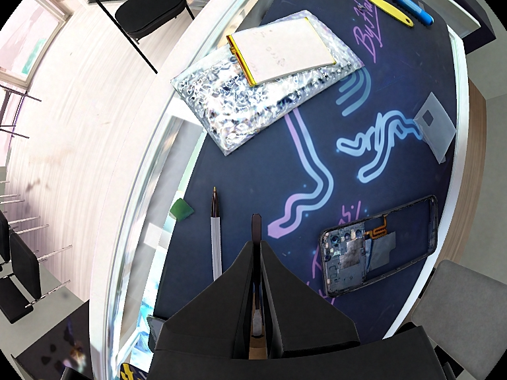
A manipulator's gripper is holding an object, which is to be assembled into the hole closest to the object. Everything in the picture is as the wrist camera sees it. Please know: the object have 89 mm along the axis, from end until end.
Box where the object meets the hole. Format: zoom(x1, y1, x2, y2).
zoom(210, 260, 310, 360)
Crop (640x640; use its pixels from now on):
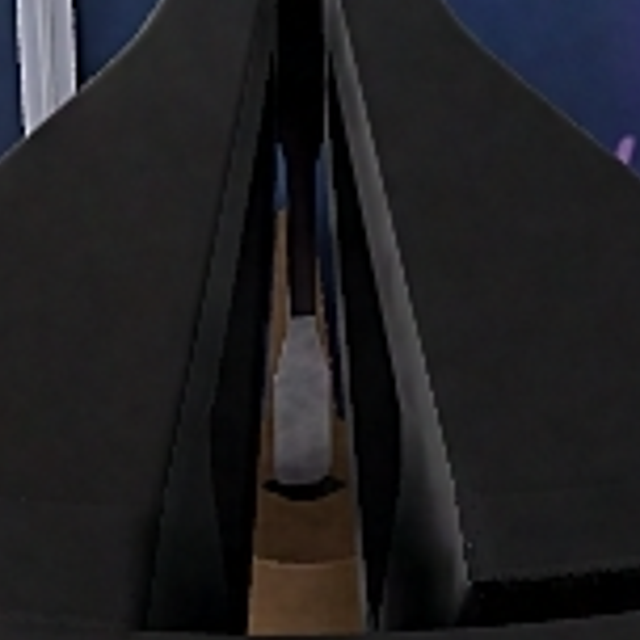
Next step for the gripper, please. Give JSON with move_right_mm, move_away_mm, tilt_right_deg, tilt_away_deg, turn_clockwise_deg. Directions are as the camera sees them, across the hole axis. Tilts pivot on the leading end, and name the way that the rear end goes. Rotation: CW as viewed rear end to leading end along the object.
{"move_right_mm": 0.1, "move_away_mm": -0.2, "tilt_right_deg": 0, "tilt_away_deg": 1, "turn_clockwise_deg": 0}
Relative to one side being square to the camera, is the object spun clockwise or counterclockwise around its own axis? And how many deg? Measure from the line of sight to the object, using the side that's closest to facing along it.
Can't tell exactly from this view: somewhere between 10° clockwise and 19° counterclockwise. I'd look again from closer, or from another side.
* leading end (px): [303, 483]
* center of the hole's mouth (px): [303, 485]
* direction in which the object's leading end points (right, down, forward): [0.01, 1.00, 0.06]
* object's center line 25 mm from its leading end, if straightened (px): [303, 313]
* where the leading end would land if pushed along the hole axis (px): [303, 484]
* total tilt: 1°
